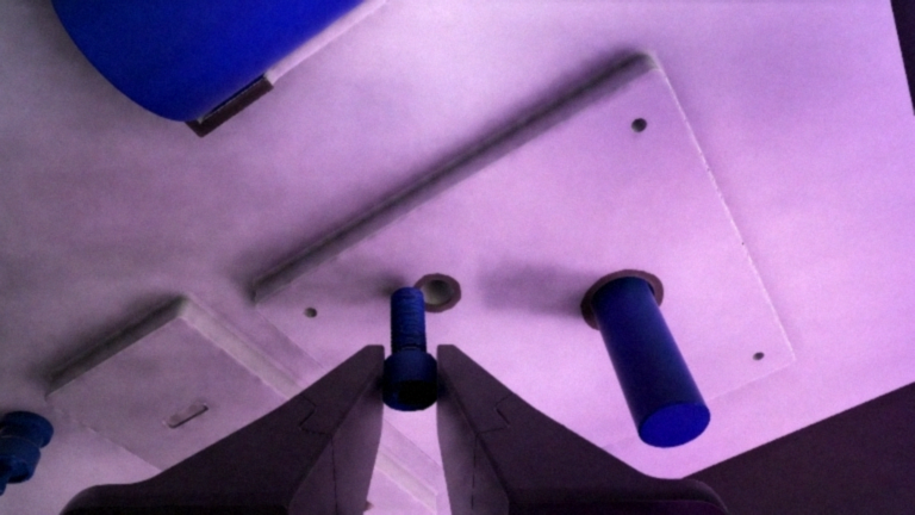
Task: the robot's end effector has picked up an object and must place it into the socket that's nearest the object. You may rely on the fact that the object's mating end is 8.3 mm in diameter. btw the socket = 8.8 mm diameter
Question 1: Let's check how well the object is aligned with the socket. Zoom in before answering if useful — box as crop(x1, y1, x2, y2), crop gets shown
crop(330, 240, 520, 430)
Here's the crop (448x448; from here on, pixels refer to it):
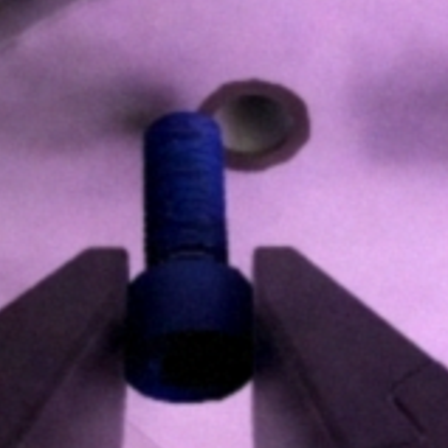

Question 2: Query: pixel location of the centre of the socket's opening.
(251, 127)

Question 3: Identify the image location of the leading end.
(182, 136)

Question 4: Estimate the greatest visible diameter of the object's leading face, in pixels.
80

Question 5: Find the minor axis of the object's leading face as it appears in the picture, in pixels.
51

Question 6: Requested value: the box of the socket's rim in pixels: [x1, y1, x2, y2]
[209, 95, 292, 157]

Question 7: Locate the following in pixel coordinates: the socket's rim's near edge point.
(249, 95)

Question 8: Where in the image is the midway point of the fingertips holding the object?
(202, 278)

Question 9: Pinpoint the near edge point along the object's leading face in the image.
(179, 110)

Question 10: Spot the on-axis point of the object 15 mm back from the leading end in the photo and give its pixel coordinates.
(186, 254)

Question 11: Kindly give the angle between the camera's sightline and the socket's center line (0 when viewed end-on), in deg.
41

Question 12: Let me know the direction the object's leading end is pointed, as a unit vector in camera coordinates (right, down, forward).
[-0.08, -0.72, 0.69]

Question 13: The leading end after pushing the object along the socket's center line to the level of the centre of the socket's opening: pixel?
(181, 113)

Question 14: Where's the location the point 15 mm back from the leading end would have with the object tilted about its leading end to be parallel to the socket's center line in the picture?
(189, 239)

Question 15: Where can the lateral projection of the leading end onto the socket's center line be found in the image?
(254, 150)

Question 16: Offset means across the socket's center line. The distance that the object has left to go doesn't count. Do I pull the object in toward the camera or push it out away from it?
Push it out away from the camera, 2.8 mm.

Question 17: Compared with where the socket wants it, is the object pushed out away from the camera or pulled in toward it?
Pulled in

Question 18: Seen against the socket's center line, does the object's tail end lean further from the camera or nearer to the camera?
further

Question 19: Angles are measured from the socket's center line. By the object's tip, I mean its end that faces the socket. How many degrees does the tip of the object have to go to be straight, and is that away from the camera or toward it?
8°, away from the camera
